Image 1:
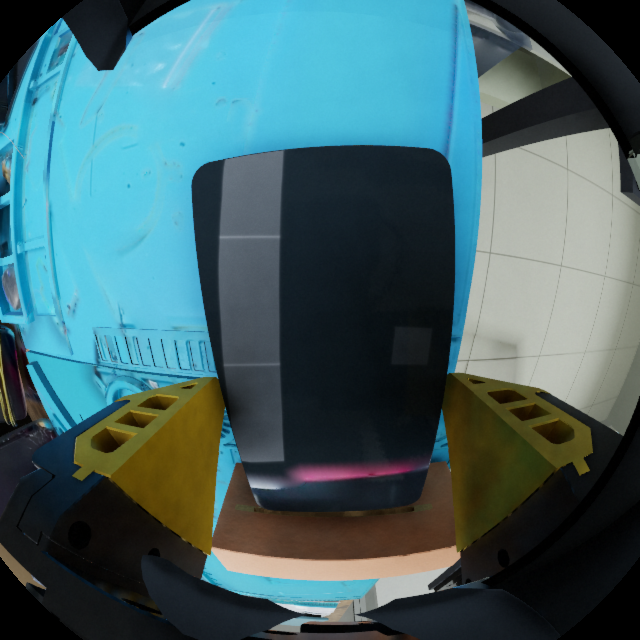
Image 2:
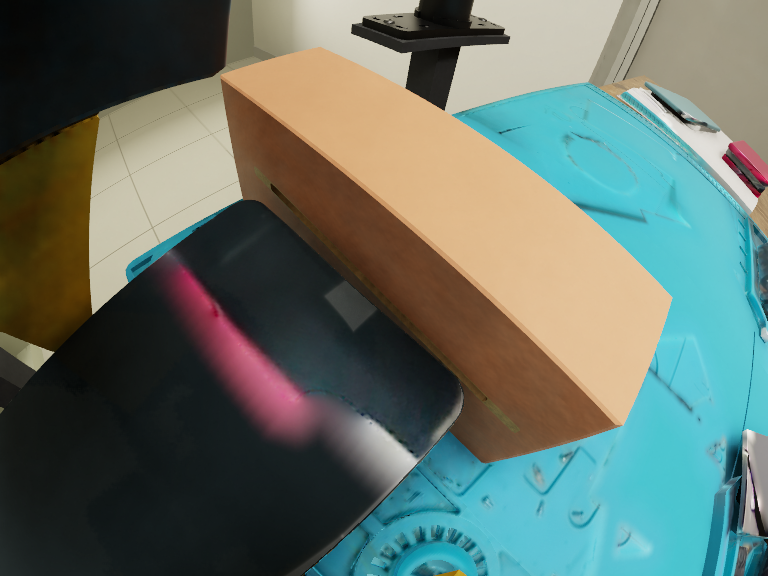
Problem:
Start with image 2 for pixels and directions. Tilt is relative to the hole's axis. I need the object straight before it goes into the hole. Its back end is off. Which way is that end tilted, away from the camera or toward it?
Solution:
Away from the camera.
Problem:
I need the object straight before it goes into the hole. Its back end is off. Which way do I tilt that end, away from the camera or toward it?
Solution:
Toward the camera.
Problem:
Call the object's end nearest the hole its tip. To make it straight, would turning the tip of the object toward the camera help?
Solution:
No
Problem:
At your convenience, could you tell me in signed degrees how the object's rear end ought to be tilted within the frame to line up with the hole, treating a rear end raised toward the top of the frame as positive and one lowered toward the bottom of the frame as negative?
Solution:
+5°
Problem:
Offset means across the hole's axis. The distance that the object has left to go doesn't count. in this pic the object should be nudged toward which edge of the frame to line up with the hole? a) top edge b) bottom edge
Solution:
b
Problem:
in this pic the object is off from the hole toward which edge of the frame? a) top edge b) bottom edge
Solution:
a
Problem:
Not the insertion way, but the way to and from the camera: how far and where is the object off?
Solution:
1 mm too far from the camera
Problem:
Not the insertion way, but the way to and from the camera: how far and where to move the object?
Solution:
1 mm closer to the camera
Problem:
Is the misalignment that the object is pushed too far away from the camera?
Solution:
Yes
